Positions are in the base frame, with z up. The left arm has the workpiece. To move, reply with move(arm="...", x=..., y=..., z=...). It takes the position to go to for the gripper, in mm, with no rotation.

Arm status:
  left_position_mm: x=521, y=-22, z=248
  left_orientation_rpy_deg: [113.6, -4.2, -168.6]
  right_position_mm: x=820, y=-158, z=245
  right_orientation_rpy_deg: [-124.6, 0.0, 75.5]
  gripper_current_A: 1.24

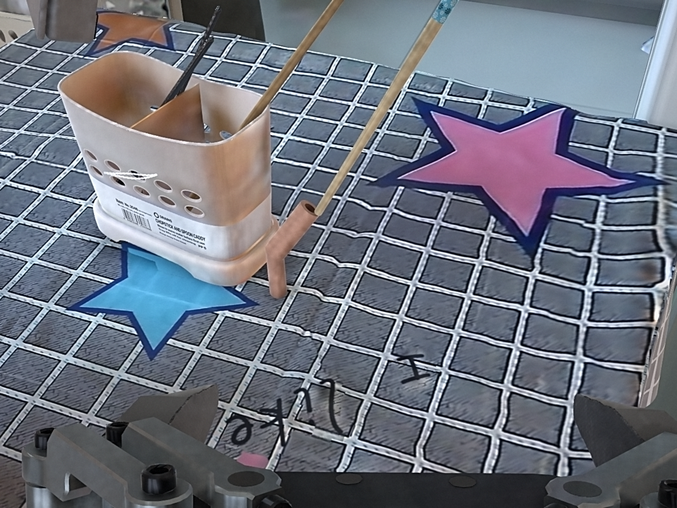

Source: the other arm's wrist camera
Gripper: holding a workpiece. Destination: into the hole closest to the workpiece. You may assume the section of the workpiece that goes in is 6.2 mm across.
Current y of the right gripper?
-158
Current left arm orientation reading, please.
[113.6, -4.2, -168.6]
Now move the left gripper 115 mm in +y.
move(arm="left", x=521, y=93, z=248)
